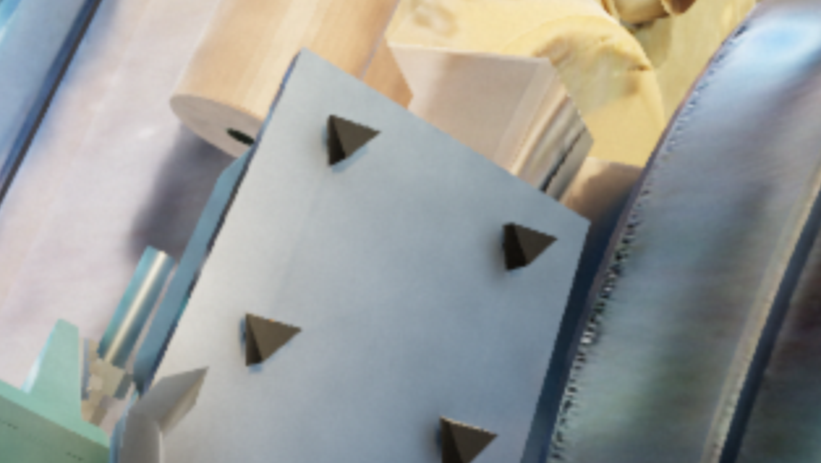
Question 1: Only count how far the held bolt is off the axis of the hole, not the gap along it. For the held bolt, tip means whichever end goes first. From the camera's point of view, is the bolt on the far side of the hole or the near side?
The near side
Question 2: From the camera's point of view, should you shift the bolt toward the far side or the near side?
The far side
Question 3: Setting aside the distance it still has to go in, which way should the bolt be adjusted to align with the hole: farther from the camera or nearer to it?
Farther
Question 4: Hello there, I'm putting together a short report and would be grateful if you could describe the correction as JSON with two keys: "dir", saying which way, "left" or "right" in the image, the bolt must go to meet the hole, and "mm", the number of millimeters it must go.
{"dir": "right", "mm": 4}
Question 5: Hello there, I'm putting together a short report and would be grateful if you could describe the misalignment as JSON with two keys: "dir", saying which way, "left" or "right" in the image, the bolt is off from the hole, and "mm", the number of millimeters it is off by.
{"dir": "left", "mm": 4}
